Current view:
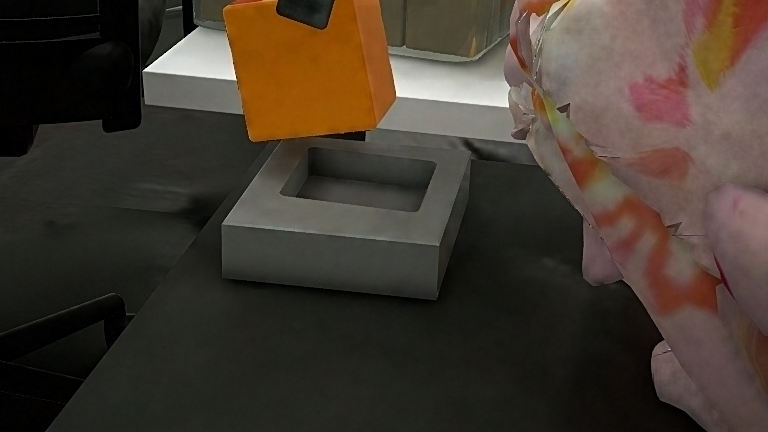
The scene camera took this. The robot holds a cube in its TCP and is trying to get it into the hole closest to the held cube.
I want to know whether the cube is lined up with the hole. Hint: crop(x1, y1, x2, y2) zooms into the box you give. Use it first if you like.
crop(170, 0, 540, 370)
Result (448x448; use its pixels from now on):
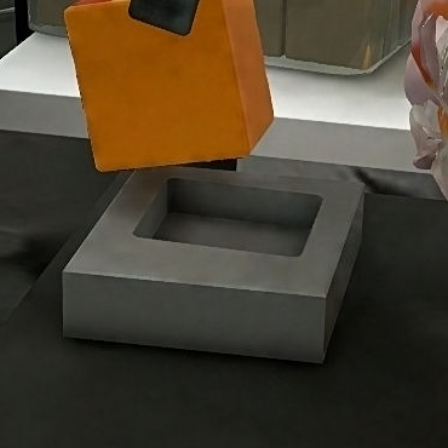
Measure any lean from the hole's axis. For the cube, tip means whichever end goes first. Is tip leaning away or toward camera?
toward
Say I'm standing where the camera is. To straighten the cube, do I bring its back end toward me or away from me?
Toward
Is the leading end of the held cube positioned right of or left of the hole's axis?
Left
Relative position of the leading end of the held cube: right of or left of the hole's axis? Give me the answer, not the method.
Left
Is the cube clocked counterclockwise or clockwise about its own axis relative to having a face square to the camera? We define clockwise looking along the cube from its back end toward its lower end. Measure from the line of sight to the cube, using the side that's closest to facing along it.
Clockwise
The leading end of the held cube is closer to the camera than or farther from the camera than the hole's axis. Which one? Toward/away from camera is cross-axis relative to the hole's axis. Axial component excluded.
Farther
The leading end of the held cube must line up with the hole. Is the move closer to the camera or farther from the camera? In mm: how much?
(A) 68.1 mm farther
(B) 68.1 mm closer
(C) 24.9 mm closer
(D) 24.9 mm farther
C
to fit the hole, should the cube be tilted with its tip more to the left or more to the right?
left
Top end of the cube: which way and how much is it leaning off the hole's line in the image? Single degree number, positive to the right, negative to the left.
-11°
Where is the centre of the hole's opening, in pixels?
[230, 215]
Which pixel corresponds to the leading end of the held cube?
[188, 147]
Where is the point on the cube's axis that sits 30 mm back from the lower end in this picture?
[174, 62]
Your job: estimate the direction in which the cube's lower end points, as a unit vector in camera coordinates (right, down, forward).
[0.16, 0.95, 0.26]
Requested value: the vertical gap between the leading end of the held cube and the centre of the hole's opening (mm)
15.1 mm
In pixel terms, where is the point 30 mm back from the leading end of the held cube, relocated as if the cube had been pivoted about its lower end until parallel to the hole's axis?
[190, 64]
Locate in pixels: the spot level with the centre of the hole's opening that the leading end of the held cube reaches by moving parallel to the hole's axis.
[187, 188]
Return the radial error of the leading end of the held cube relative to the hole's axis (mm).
29.0 mm
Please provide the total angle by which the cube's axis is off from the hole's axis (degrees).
13 deg
